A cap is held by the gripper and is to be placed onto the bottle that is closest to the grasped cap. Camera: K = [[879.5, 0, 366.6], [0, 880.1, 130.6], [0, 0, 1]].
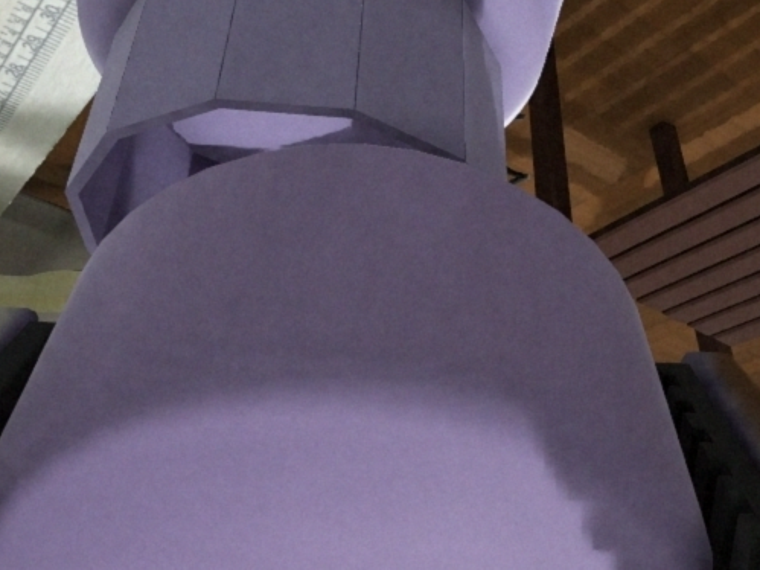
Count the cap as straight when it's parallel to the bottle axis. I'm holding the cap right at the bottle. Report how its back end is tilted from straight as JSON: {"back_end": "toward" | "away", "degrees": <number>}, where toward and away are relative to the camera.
{"back_end": "toward", "degrees": 20}
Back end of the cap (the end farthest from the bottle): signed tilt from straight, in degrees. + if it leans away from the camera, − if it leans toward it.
-20°
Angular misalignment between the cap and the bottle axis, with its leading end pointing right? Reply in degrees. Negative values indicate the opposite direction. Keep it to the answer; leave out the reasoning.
1
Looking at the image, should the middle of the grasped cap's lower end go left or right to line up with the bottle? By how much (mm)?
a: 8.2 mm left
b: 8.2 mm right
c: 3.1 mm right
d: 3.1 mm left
a
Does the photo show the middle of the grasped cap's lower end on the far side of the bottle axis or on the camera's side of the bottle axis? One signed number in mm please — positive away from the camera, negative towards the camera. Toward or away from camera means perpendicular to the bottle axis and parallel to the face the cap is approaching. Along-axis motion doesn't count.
-3.9
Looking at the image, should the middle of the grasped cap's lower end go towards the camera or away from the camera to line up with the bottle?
away
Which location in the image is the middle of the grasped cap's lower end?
(353, 374)
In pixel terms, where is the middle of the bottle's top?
(288, 239)
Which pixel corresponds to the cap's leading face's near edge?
(388, 137)
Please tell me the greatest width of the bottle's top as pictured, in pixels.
437
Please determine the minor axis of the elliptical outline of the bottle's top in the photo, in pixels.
227
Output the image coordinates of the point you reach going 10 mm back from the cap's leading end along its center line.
(347, 459)
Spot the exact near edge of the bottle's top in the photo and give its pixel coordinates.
(293, 99)
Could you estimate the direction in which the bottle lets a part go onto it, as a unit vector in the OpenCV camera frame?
[0.05, -0.79, 0.62]
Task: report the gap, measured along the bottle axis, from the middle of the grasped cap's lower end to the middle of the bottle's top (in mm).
17.0
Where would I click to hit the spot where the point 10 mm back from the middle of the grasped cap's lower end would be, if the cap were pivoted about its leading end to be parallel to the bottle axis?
(346, 478)
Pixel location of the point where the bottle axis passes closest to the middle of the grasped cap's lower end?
(270, 382)
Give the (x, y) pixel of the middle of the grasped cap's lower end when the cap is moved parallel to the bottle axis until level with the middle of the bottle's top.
(363, 227)
